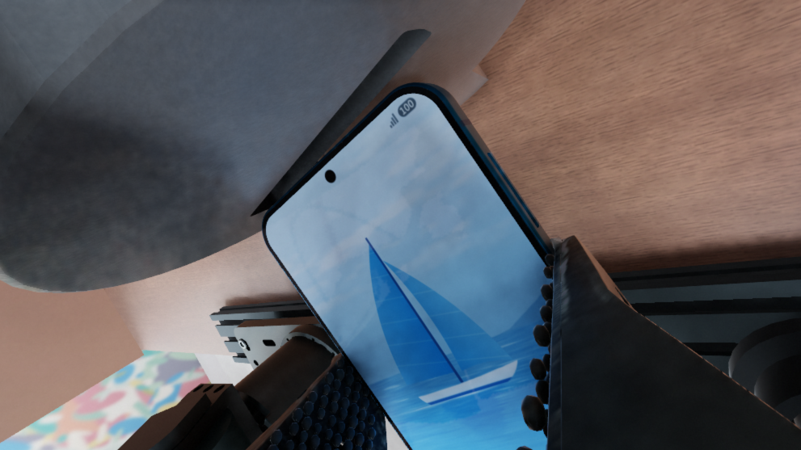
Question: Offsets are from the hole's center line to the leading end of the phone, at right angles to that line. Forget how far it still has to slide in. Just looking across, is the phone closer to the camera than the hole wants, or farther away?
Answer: farther away
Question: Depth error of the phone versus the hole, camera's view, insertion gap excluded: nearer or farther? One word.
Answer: farther
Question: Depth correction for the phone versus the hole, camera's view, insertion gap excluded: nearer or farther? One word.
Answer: nearer
